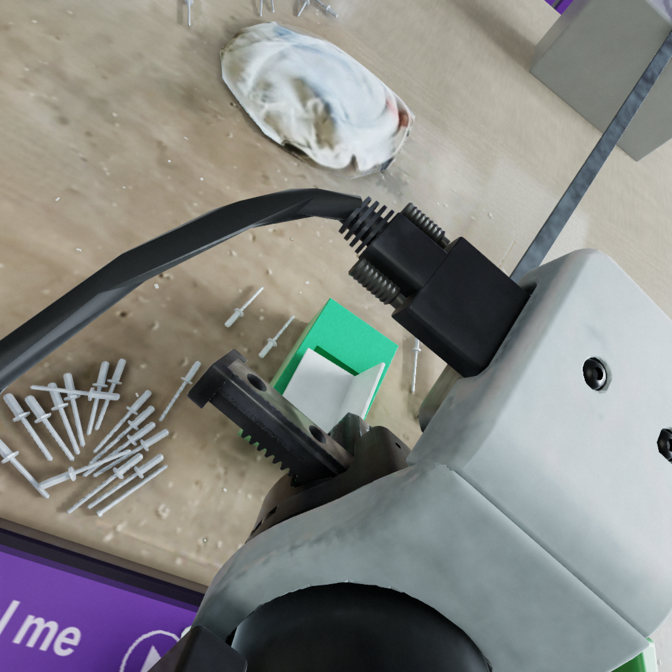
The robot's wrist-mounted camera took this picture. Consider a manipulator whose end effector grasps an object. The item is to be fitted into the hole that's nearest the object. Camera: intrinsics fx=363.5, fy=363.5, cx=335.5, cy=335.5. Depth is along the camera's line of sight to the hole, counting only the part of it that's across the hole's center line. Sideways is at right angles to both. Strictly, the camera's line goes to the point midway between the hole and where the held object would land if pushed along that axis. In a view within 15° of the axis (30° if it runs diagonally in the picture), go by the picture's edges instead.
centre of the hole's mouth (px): (324, 390)
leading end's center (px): (316, 394)
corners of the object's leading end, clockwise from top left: (307, 348), (355, 378), (327, 444), (272, 413)
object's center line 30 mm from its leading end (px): (338, 383)
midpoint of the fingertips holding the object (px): (351, 421)
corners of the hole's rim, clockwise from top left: (317, 345), (364, 376), (332, 439), (280, 406)
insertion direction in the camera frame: [-0.38, 0.33, 0.86]
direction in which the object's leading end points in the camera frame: [-0.40, 0.32, 0.86]
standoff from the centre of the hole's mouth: 4.2 mm
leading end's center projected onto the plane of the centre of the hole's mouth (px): (314, 396)
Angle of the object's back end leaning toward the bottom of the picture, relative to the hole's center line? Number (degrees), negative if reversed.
1.3
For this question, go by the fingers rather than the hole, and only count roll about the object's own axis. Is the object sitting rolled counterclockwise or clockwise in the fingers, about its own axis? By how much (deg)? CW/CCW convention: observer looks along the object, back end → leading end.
counterclockwise, 10.4 degrees
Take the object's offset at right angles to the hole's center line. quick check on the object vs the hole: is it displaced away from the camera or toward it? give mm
toward the camera, 7.2 mm
